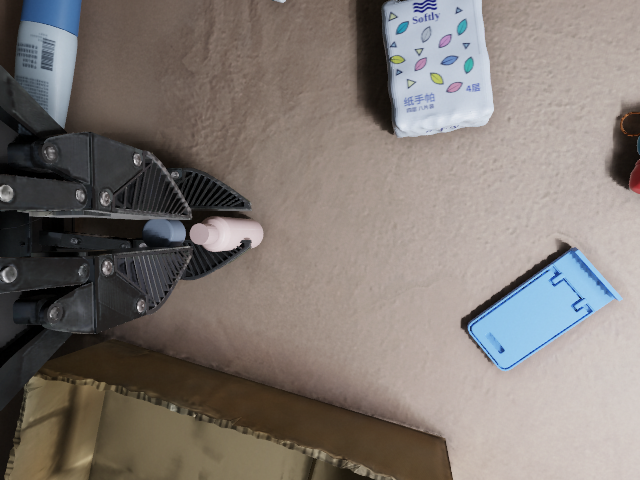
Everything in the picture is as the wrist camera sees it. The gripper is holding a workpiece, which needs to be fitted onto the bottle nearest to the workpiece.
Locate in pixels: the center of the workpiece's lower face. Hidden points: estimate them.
(171, 233)
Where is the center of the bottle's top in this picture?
(199, 234)
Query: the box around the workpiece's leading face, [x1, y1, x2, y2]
[156, 217, 186, 248]
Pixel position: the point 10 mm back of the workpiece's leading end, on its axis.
(162, 233)
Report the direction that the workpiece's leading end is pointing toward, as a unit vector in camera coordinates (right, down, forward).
[0.08, -0.02, 1.00]
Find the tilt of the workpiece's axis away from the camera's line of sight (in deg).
25
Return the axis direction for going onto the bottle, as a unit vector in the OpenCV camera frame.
[0.23, -0.01, 0.97]
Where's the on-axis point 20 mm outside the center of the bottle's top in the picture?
(178, 233)
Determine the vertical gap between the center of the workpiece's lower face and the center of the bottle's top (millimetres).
21.7
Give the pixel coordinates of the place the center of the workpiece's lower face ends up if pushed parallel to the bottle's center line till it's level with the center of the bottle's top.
(195, 233)
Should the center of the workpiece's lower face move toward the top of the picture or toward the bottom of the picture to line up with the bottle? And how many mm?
0.3 mm down
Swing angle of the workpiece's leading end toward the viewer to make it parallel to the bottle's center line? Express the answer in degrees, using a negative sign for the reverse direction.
9
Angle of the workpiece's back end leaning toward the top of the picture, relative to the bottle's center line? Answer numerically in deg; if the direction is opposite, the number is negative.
0
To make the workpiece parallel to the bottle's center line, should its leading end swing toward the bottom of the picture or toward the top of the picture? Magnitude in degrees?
0 degrees
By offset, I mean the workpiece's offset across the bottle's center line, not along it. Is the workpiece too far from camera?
Yes
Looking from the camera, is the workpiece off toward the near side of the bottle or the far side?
Far side
